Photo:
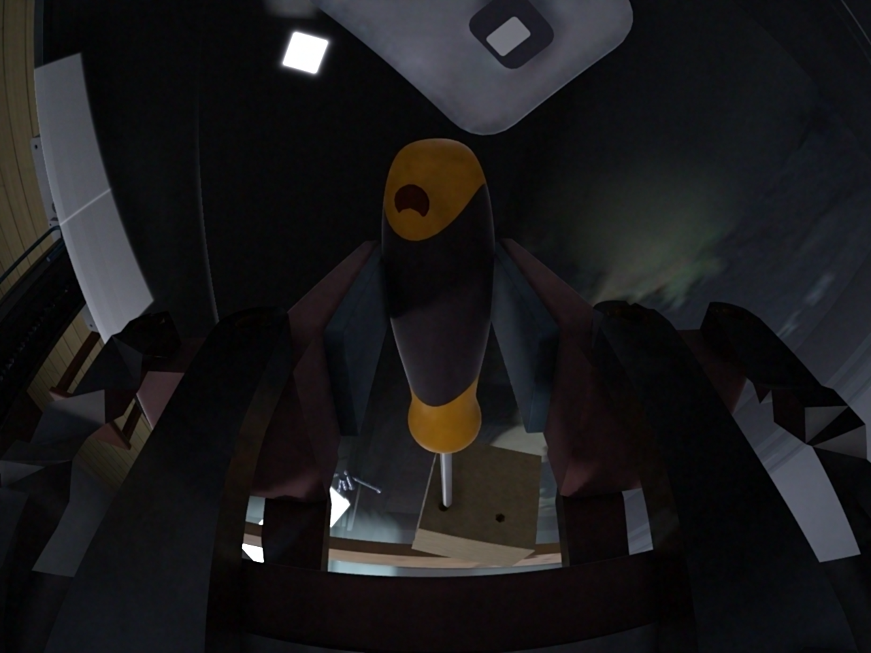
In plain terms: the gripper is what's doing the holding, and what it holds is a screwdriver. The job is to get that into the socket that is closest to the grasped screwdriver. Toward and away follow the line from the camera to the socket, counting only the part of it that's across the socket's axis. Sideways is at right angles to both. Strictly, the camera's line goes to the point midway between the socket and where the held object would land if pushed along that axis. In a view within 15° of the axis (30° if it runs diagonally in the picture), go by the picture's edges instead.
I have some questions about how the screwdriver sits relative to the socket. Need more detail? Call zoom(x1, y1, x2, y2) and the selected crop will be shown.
zoom(400, 450, 500, 550)
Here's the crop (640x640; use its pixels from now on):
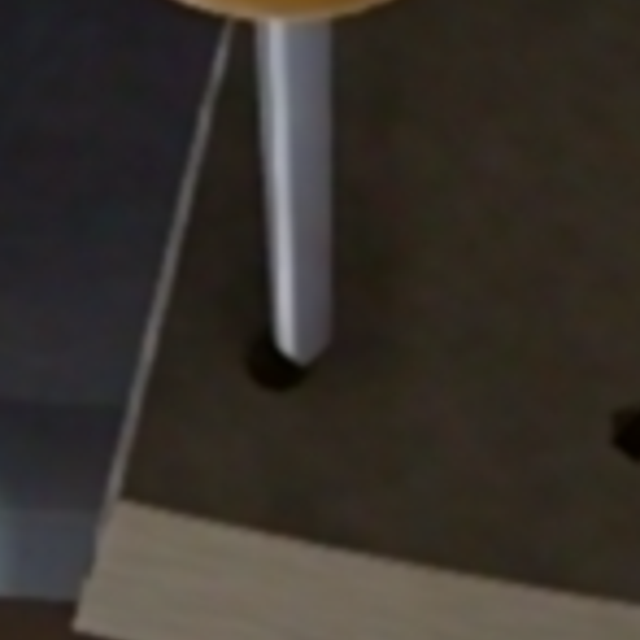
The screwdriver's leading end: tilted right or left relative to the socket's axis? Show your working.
Leading end at [303, 355]
50 mm back along its center line: [297, 118]
If it were straight, that would be at [407, 134]
The difference has a component of 106.2 px left
At about 13.13 px/mm, that's 106.2 / 13.13 = 8.1 mm
Its rear end leans asin(8.1 / 50) = 9° that way, so its leading end points right
Answer: right
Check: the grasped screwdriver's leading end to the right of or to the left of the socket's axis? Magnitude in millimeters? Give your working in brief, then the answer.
Leading end at [303, 355], socket at [278, 360]
Gap along the axis ≈ 1.7 mm
Pushed straight in, it lands at [300, 361]
Its miss has a component of 20.4 px right
Scale that way ≈ 10.64 px/mm
Offset = 20.4 / 10.64 = 1.9 mm
Answer: right, 1.9 mm
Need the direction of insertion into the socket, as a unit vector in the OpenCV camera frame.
[-0.13, 0.73, 0.68]
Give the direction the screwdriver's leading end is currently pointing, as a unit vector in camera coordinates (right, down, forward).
[0.03, 0.75, 0.66]
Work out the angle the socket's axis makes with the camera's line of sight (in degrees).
22 deg
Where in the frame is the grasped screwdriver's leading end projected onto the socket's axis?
[281, 354]
